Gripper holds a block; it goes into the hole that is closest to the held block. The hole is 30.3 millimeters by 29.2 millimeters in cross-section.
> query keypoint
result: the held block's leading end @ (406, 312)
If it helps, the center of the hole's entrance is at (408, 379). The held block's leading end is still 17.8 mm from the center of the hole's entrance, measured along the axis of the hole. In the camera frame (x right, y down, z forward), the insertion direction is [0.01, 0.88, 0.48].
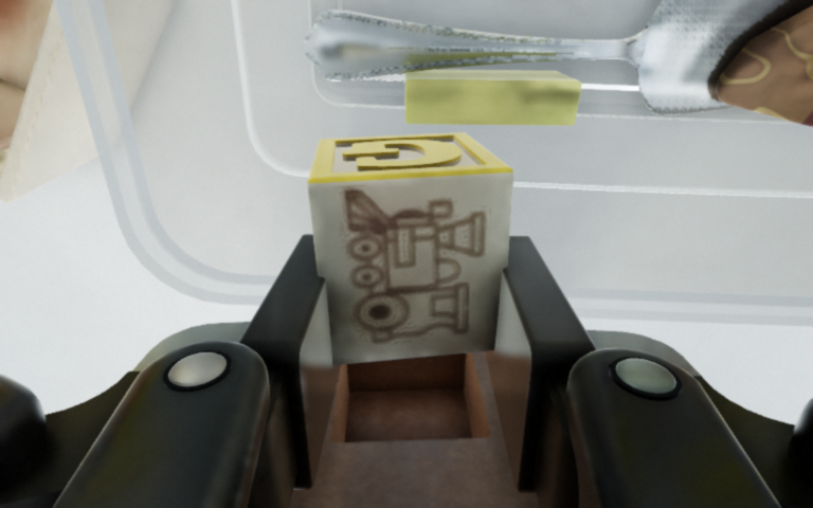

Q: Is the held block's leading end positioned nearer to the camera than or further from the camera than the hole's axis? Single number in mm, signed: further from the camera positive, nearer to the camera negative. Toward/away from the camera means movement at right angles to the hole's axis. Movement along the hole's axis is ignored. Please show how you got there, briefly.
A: Leading end at (406, 312), hole at (408, 379)
Gap along the axis ≈ 17.8 mm
Pushed straight in, it lands at (407, 381)
Its miss has a component of 1.8 px nearer to the camera
Scale that way ≈ 3.47 px/mm
Offset = 1.8 / 3.47 = 0.5 mm
Answer: -0.5
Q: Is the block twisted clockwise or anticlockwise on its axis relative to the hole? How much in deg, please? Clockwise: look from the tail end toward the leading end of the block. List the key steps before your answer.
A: Across its leading end, its midline runs from (330, 318) to (479, 305)
Matched to the hole, that would run from (331, 314) to (481, 309)
So it's rolled about 5° anticlockwise
Answer: 5° anticlockwise
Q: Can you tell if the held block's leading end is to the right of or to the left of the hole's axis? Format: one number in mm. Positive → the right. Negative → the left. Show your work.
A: Leading end at (406, 312), hole at (408, 379)
Gap along the axis ≈ 17.8 mm
Pushed straight in, it lands at (407, 381)
Its miss has a component of 1.1 px to the left
Scale that way ≈ 4.8 px/mm
Offset = 1.1 / 4.8 = 0.2 mm
Answer: -0.2
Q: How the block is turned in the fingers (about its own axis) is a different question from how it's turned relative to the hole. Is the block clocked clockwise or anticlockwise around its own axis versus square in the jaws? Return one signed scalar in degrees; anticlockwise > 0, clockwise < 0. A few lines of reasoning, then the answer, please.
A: Across its leading end, its midline runs from (330, 318) to (479, 305)
Square in the fingers, that would run from (331, 313) to (481, 310)
So it's rolled about 7° anticlockwise
Answer: 7
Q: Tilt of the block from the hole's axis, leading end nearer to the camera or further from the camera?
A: Nearer
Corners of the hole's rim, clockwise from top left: (344, 335), (467, 332), (491, 437), (330, 442)
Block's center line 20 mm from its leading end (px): (403, 212)
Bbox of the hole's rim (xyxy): [330, 332, 491, 442]
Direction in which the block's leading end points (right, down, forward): [0.02, 0.91, 0.42]
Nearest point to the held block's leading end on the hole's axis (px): (407, 310)
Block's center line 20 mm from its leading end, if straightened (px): (405, 215)
